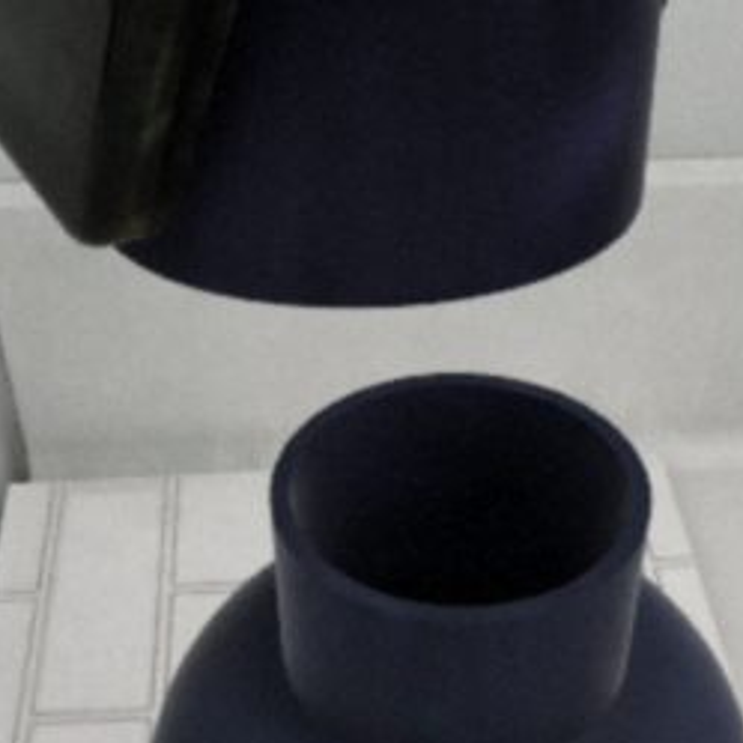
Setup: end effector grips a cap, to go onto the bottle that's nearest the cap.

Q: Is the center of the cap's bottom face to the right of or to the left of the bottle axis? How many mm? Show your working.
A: Lower end at (366, 199), bottle at (458, 485)
Gap along the axis ≈ 32.0 mm
Pushed straight on, it lands at (373, 506)
Its miss has a component of 85.7 px to the left
Scale that way ≈ 10.51 px/mm
Offset = 85.7 / 10.51 = 8.2 mm
=> 8.2 mm left
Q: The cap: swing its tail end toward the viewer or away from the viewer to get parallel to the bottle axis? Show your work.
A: If it were straight, the cap would be seen about 61° from end-on
It's seen about 70° from end-on
Its tail end leans 70 - 61 = 9° away from the viewer, so its lower end points toward the viewer
=> toward
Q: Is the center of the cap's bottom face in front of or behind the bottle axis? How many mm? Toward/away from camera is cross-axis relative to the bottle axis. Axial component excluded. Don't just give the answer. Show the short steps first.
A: Lower end at (366, 199), bottle at (458, 485)
Gap along the axis ≈ 32.0 mm
Pushed straight on, it lands at (373, 506)
Its miss has a component of 21.1 px toward the viewer
Scale that way ≈ 6.89 px/mm
Offset = 21.1 / 6.89 = 3.1 mm
=> 3.1 mm in front
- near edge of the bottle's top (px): (462, 624)
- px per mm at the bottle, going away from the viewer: 6.8
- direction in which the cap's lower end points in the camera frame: [0.03, 0.81, 0.59]
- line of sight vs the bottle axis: 50°
